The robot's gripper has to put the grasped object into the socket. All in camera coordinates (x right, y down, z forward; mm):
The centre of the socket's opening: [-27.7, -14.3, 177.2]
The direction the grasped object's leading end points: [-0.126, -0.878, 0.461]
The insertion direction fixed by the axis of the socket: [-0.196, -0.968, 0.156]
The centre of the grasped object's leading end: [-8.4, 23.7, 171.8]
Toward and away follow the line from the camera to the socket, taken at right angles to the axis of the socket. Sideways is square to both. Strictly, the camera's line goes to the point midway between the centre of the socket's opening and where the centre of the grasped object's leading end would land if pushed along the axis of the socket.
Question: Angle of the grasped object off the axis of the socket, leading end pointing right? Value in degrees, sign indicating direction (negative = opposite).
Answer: 4.8

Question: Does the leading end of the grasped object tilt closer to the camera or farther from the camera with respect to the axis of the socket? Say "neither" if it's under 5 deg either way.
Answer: Farther

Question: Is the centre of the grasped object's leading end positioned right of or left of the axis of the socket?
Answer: Right
